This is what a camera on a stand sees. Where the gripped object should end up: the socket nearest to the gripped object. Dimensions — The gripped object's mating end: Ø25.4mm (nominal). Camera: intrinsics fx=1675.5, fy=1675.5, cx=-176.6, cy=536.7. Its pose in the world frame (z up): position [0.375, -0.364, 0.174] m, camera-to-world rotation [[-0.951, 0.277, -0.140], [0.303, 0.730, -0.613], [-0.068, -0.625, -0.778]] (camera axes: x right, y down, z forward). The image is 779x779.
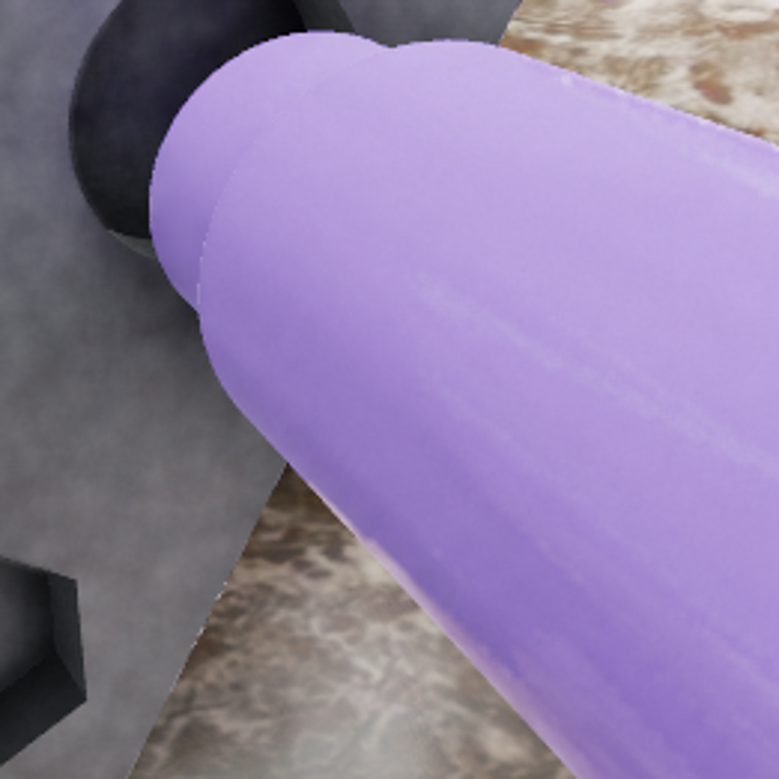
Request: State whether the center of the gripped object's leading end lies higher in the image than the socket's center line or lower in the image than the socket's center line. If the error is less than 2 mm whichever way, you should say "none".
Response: lower
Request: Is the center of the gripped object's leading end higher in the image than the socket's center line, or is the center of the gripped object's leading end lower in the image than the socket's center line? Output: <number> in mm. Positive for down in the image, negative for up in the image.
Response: 3
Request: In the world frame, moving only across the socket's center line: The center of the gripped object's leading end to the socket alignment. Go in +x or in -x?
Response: +x
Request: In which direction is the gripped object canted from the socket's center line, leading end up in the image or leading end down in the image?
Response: up
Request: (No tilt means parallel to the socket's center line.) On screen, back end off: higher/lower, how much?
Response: Lower, 4°
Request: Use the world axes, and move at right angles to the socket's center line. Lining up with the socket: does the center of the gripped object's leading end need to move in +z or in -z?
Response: +z
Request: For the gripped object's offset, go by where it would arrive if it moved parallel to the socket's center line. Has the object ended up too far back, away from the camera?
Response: Yes
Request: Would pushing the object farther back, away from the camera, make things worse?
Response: Yes
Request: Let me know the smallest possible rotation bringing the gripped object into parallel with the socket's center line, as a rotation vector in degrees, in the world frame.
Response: [4, -1, 1]
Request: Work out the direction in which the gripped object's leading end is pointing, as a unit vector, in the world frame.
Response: [-0.10, -0.91, -0.39]
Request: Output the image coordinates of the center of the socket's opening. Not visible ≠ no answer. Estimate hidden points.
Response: (218, 114)
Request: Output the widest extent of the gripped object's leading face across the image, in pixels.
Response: 320 px
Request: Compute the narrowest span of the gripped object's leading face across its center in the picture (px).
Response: 267 px
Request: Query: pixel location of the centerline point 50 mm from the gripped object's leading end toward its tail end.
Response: (637, 417)
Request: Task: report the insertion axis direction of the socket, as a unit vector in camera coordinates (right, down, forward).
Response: [-0.16, -0.39, 0.91]
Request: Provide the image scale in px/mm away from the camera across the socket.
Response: 11.0
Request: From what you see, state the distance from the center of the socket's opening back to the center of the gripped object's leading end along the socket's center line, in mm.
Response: 4 mm
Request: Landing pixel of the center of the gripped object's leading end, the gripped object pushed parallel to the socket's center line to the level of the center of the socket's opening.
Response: (271, 175)
